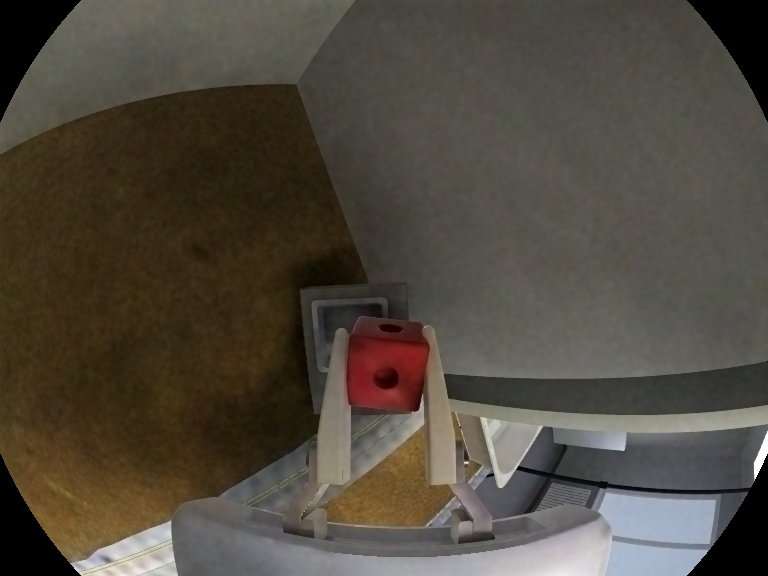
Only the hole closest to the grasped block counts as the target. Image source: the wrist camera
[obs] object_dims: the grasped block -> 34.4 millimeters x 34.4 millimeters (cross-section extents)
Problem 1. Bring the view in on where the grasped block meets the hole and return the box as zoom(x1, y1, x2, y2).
zoom(280, 210, 530, 460)
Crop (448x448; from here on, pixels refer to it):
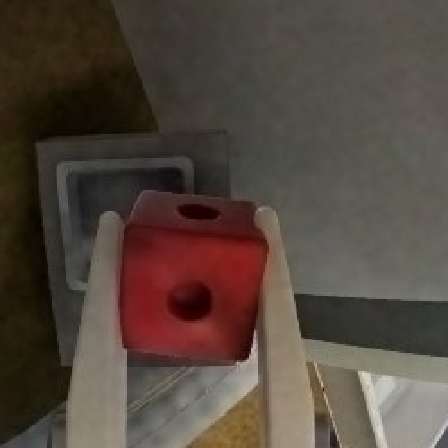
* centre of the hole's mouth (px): (127, 227)
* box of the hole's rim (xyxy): [65, 166, 188, 282]
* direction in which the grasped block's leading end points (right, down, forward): [0.04, -0.17, 0.98]
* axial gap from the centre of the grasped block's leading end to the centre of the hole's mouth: 14.6 mm
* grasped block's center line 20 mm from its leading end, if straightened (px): (191, 269)
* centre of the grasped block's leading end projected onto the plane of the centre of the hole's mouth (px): (194, 235)
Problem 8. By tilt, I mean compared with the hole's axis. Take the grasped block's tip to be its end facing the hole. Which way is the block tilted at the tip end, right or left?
Left
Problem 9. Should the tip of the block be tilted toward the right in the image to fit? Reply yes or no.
yes
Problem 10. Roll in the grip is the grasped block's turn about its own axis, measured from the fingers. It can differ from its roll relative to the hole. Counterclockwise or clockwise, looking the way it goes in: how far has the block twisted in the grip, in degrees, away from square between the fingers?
clockwise, 9 degrees
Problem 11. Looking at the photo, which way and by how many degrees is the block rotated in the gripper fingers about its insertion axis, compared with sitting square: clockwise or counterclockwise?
clockwise, 9°
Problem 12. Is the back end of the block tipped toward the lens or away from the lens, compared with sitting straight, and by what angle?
Away from the lens, 5°
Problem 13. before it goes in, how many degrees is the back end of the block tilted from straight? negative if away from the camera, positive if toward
-5°
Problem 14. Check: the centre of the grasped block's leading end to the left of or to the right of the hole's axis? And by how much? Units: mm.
21.8 mm right
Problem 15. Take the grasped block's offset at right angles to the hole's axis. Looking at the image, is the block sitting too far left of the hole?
No
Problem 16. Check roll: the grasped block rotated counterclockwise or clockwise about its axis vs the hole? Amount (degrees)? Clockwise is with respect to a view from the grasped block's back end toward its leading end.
9 deg clockwise
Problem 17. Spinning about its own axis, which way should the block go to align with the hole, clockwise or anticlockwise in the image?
It should go anticlockwise.
